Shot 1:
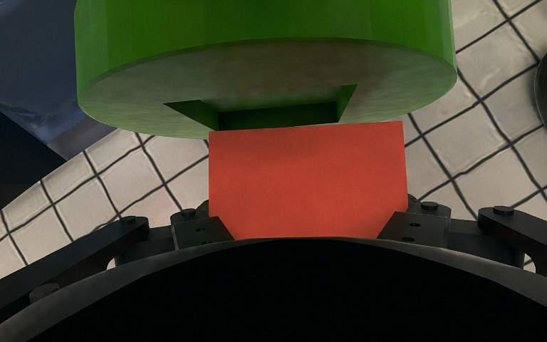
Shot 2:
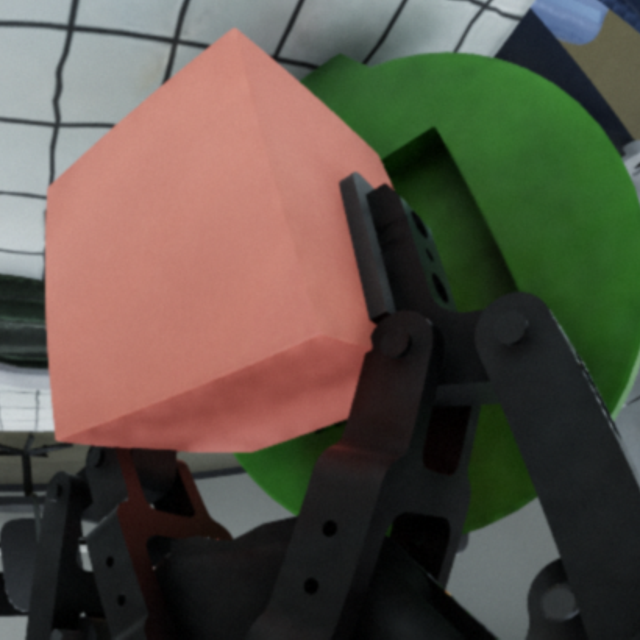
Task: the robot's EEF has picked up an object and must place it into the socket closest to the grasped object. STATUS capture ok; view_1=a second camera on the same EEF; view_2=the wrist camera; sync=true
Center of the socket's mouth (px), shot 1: (269, 115)
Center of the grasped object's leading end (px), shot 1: (302, 139)
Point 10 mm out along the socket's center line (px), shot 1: (270, 135)
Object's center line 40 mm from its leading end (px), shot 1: (306, 226)
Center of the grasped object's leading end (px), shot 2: (318, 305)
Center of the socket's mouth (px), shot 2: (380, 278)
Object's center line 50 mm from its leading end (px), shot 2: (198, 261)
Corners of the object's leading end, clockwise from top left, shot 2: (214, 254), (380, 151), (466, 372), (253, 452)
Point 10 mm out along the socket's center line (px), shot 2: (364, 271)
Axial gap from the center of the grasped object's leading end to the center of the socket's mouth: 13.7 mm
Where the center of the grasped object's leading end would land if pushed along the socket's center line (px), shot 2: (343, 313)
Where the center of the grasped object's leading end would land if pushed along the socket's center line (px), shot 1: (300, 110)
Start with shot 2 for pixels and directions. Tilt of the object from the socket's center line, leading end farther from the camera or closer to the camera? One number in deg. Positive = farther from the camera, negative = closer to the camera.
1
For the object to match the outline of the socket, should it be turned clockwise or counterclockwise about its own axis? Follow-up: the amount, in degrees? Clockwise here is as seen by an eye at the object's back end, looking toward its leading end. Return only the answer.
Counterclockwise, 1°
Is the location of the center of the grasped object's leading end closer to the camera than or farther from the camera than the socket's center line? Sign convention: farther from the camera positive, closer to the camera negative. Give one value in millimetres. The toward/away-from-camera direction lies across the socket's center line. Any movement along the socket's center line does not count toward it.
7.9
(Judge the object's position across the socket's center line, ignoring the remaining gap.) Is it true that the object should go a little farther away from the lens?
No
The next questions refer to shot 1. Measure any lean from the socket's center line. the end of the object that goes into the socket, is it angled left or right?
right
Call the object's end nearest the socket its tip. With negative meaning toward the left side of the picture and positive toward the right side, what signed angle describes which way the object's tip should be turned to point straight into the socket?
-2°
